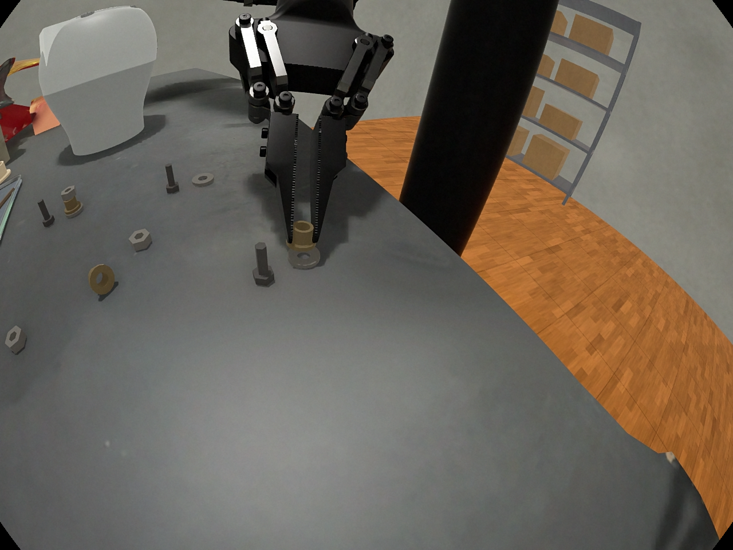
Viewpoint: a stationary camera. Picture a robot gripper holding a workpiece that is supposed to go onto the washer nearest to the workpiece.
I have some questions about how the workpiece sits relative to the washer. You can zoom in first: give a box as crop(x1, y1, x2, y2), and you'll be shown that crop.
crop(250, 220, 350, 320)
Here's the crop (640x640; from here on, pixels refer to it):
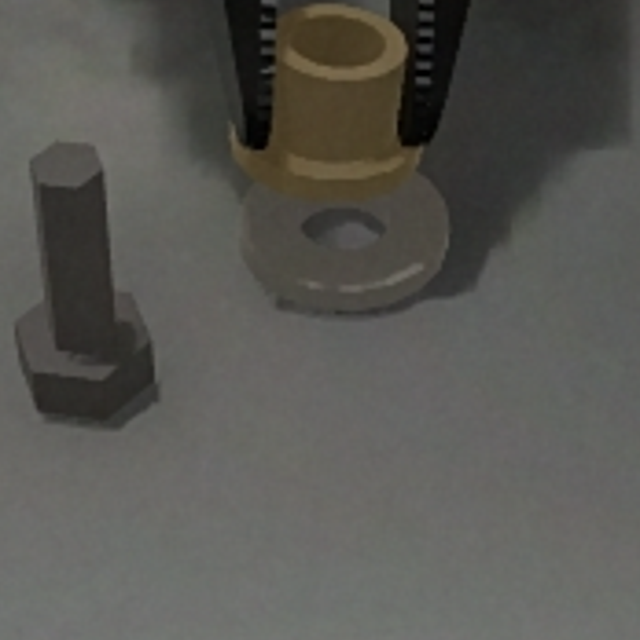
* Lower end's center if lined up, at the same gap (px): [346, 146]
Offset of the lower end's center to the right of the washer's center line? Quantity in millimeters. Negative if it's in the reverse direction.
-1.5
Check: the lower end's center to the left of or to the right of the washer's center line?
Left
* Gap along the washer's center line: 7.0 mm
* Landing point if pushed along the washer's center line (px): [323, 217]
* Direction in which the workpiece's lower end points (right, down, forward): [-0.22, 0.75, 0.62]
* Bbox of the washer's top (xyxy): [238, 150, 449, 290]
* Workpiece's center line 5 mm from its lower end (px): [331, 88]
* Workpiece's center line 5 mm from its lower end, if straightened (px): [327, 91]
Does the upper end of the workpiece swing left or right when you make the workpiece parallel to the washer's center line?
Left
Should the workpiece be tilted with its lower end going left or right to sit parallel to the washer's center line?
Right
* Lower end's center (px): [325, 145]
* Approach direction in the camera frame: [-0.17, 0.70, 0.70]
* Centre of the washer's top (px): [343, 217]
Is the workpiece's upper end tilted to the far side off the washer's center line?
Yes
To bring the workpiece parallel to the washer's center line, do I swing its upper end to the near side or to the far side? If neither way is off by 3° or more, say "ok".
Near side
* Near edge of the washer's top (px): [342, 291]
